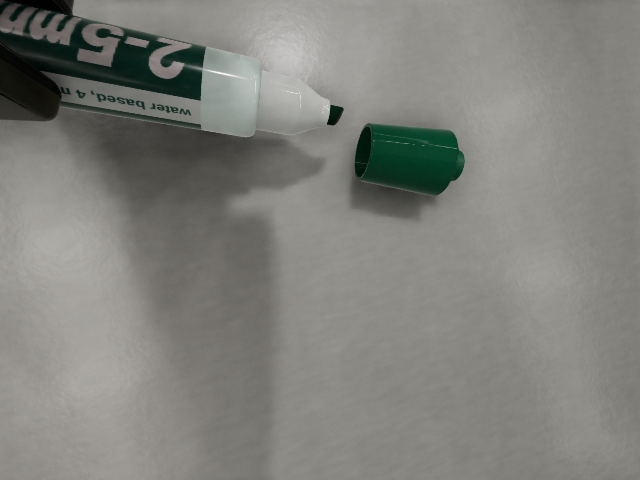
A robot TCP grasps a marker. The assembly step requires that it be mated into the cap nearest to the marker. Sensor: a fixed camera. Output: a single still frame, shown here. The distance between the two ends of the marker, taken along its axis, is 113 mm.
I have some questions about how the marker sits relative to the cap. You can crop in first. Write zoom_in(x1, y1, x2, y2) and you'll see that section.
zoom_in(180, 10, 390, 220)
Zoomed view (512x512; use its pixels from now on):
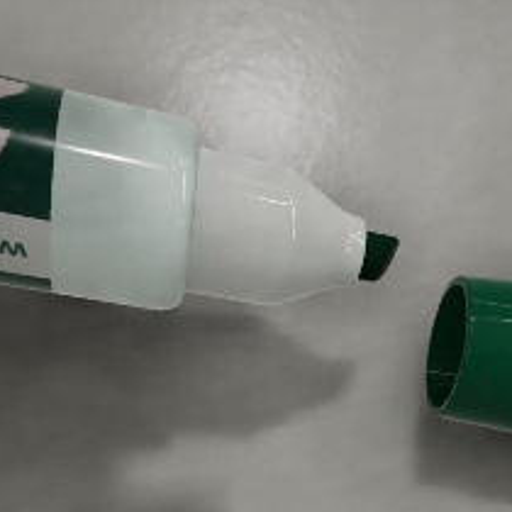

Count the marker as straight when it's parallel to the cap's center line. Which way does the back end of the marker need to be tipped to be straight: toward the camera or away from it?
The back end needs to be tipped away from the camera.

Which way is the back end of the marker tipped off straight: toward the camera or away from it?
The back end is tipped toward the camera.

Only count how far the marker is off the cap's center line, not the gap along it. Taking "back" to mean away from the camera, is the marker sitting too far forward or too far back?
too far forward

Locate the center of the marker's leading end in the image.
(398, 256)

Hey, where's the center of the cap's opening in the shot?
(445, 347)

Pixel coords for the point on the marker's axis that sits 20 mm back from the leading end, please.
(206, 218)

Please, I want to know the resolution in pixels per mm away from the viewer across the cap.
2.5

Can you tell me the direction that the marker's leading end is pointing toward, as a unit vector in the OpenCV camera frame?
[0.96, 0.09, 0.27]

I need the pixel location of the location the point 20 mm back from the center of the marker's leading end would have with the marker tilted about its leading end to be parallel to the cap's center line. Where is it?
(204, 224)

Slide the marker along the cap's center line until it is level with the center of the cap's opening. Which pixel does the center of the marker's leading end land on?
(467, 267)
